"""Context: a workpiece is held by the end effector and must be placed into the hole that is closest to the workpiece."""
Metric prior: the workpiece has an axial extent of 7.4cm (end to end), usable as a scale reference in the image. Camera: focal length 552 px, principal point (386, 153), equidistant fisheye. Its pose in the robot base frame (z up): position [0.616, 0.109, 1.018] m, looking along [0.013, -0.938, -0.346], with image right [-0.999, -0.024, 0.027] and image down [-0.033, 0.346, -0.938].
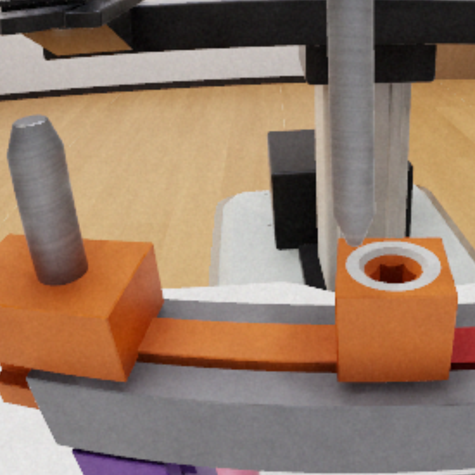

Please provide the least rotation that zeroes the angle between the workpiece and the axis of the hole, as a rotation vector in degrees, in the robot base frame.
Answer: [-4, -2, 0]
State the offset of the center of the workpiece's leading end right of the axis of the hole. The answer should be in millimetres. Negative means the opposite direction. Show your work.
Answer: Bottom at (354, 244), hole at (393, 264)
Gap along the axis ≈ 6.3 mm
Pushed straight in, it lands at (354, 281)
Its miss has a component of 38.4 px left
Scale that way ≈ 6.49 px/mm
Offset = 38.4 / 6.49 = 5.9 mm
Final answer: -5.9
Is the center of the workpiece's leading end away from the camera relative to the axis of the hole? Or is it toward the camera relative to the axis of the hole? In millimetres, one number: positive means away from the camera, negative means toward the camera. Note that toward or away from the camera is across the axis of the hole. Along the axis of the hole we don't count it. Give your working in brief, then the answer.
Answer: Bottom at (354, 244), hole at (393, 264)
Gap along the axis ≈ 6.3 mm
Pushed straight in, it lands at (354, 281)
Its miss has a component of 17.6 px toward the camera
Scale that way ≈ 3.48 px/mm
Offset = 17.6 / 3.48 = 5.1 mm
Final answer: -5.1
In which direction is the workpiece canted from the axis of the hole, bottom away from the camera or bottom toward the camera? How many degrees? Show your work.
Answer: Bottom at (354, 244)
30 mm back along its center line: (350, 33)
If it were straight, that would be at (356, 35)
The difference has a component of 2.3 px away from the camera
At about 1.14 px/mm, that's 2.3 / 1.14 = 2.0 mm
Its back end leans asin(2.0 / 30) = 4° that way, so its bottom points toward the camera
Final answer: Toward, 4°
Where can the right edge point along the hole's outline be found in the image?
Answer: (425, 264)
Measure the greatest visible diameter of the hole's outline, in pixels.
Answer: 63 px
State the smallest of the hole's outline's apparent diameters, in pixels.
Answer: 33 px
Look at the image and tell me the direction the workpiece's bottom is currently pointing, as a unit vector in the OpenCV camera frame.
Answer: [0.00, 0.96, 0.28]
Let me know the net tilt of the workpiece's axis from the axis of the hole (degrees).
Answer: 4°
